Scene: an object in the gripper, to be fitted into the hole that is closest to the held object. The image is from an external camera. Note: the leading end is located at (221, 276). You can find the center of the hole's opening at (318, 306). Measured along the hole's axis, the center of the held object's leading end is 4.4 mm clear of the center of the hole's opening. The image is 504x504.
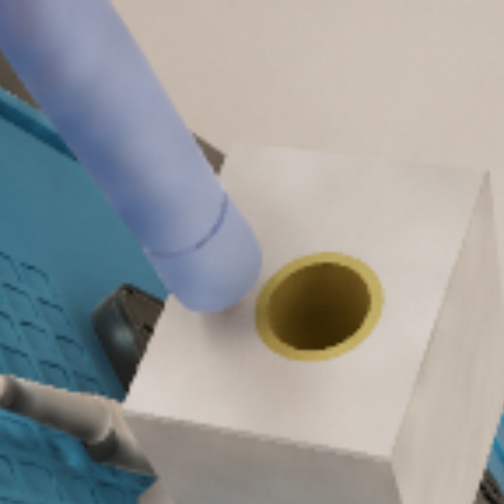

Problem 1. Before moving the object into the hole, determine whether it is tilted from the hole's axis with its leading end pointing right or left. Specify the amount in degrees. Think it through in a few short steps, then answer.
Leading end at (221, 276)
30 mm back along its center line: (87, 74)
If it were straight, that would be at (131, 53)
The difference has a component of 48.5 px left
At about 11.25 px/mm, that's 48.5 / 11.25 = 4.3 mm
Its tail end leans asin(4.3 / 30) = 8° that way, so its leading end points right
Answer: Right, 8°

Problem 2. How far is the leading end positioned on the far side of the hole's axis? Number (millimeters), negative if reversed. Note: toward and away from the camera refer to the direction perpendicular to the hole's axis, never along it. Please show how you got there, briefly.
Leading end at (221, 276), hole at (318, 306)
Gap along the axis ≈ 4.4 mm
Pushed straight in, it lands at (231, 302)
Its miss has a component of 34.7 px farther from the camera
Scale that way ≈ 7.1 px/mm
Offset = 34.7 / 7.1 = 4.9 mm
Answer: 4.9

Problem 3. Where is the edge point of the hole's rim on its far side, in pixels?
(303, 266)
